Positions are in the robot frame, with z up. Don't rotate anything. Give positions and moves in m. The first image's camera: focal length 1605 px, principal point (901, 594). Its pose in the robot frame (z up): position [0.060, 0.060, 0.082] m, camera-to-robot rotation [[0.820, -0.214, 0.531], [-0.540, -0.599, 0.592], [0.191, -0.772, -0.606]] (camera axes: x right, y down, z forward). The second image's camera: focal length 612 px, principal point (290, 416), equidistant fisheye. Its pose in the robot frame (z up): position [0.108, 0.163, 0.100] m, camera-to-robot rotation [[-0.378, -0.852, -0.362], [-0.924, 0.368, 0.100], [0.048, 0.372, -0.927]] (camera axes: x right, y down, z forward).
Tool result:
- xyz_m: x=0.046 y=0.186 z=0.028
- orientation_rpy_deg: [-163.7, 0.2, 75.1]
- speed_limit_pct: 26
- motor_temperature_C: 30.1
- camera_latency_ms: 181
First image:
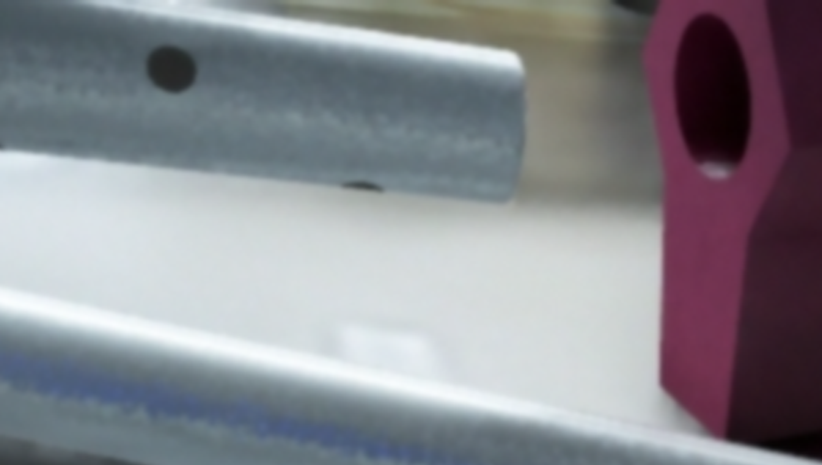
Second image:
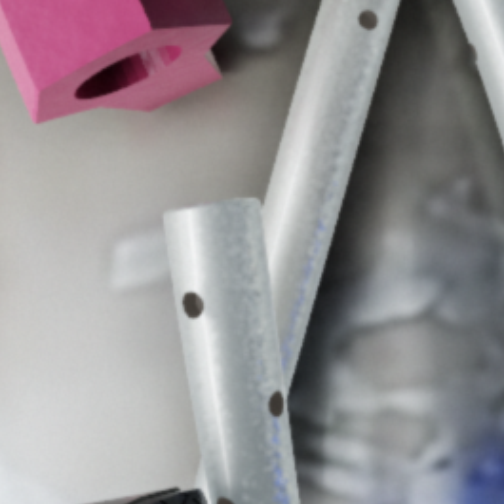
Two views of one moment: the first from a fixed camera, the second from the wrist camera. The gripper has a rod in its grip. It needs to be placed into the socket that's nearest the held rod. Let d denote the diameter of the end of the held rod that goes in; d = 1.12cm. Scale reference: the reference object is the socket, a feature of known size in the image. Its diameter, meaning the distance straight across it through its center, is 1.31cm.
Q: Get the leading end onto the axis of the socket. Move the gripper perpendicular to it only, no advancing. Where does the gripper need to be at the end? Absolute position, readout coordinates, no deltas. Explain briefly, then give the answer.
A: Now at x=0.046 y=0.186 z=0.028
Move by x=0.000 y=0.002 z=0.001
x: 0.046 + 0.000 = 0.046
y: 0.186 + 0.002 = 0.188
z: 0.028 + 0.001 = 0.029
So: x=0.046 y=0.188 z=0.029
